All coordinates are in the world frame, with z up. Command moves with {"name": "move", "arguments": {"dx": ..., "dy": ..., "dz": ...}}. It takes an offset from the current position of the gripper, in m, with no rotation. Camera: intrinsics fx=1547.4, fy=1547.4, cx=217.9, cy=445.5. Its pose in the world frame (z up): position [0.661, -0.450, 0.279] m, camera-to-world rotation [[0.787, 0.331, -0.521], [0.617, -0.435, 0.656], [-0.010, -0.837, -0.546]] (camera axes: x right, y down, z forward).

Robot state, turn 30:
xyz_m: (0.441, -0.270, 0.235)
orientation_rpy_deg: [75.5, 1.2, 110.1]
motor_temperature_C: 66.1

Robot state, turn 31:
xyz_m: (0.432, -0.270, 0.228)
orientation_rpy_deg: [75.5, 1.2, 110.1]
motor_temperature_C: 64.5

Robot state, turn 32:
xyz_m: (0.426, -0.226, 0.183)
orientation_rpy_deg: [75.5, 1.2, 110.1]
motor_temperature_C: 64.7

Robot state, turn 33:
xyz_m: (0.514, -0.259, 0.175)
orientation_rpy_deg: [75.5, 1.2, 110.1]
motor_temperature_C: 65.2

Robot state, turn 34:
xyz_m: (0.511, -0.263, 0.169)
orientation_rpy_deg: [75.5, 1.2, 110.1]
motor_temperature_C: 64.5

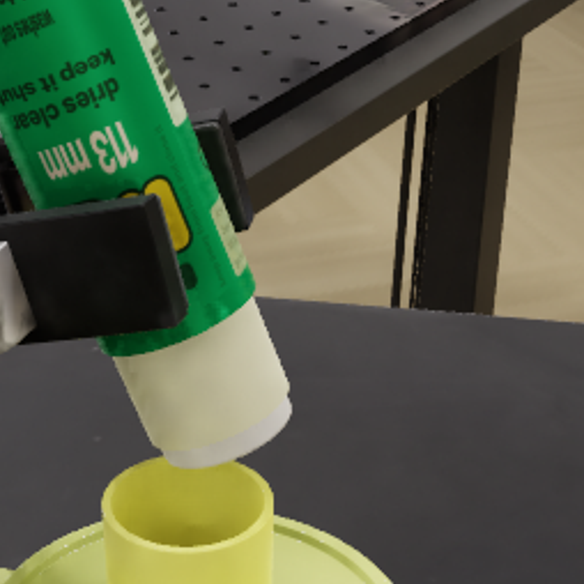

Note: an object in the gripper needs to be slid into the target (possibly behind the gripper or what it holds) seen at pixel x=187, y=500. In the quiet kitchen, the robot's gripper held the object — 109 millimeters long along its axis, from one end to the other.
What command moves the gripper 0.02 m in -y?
{"name": "move", "arguments": {"dx": 0.000, "dy": -0.020, "dz": 0.000}}
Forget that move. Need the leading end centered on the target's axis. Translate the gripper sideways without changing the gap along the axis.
{"name": "move", "arguments": {"dx": 0.000, "dy": -0.012, "dz": 0.000}}
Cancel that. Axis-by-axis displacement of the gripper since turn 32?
(0.085, -0.037, -0.014)
